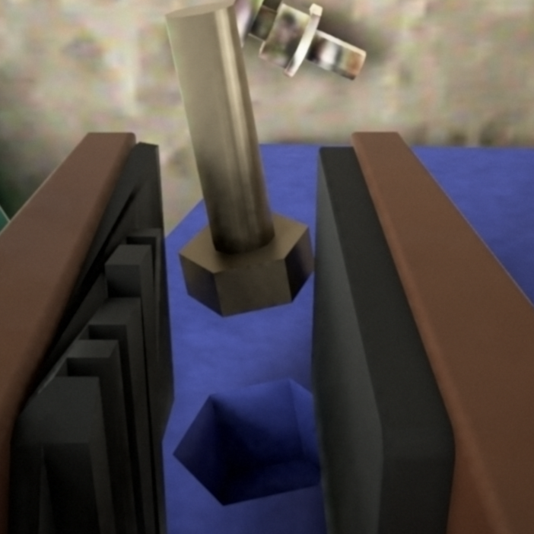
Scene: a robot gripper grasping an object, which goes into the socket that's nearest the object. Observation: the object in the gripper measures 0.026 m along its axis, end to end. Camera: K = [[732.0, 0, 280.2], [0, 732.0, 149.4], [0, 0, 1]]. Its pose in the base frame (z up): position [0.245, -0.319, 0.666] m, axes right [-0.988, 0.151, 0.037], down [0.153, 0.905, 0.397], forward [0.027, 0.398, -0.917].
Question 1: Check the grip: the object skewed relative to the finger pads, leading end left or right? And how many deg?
10° right

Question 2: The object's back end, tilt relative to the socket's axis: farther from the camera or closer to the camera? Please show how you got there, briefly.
If it were straight, the object would be seen about 57° from end-on
It's seen about 61° from end-on
Its back end leans 61 - 57 = 4° farther from the camera, so its leading end points closer to the camera
So: Farther

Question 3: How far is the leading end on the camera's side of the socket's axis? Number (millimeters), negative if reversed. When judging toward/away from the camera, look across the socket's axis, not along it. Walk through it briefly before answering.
Leading end at (252, 281), socket at (259, 435)
Gap along the axis ≈ 19.7 mm
Pushed straight in, it lands at (283, 436)
Its miss has a component of 6.1 px closer to the camera
Scale that way ≈ 7.03 px/mm
Offset = 6.1 / 7.03 = 0.9 mm
So: +0.9

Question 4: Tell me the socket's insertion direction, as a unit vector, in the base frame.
[0.00, 1.00, 0.00]

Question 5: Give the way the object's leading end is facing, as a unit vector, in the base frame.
[0.00, 1.00, 0.08]

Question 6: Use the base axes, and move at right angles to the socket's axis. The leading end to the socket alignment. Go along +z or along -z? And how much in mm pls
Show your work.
Move right ≈ -2.5 mm, along [-0.99, 0.00, -0.13]
Move farther from the camera ≈ 0.9 mm, along [0.13, 0.00, -0.99]
z: -2.5 × -0.13 + 0.9 × -0.99 = -0.6 mm
So: 0.6 mm -z
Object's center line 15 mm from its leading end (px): (223, 133)
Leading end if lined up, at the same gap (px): (225, 282)
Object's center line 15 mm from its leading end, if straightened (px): (223, 137)
